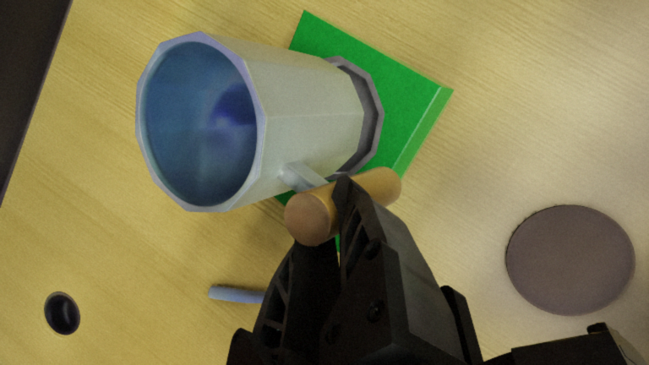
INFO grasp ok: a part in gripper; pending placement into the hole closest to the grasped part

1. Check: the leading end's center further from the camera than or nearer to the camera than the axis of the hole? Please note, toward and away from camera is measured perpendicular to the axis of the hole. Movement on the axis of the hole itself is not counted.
Nearer
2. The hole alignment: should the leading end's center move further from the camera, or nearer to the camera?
Further
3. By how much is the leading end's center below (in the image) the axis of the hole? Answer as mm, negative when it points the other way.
-0.8
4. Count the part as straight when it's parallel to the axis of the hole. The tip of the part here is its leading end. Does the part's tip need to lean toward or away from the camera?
It needs to lean toward the camera.
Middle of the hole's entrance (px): (327,120)
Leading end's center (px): (309,119)
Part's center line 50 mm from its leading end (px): (264,122)
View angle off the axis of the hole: 33°
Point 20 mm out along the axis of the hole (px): (312,120)
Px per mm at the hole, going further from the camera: 1.1
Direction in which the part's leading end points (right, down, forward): [0.49, -0.17, 0.86]
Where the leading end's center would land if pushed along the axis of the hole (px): (339,119)
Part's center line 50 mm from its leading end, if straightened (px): (259,119)
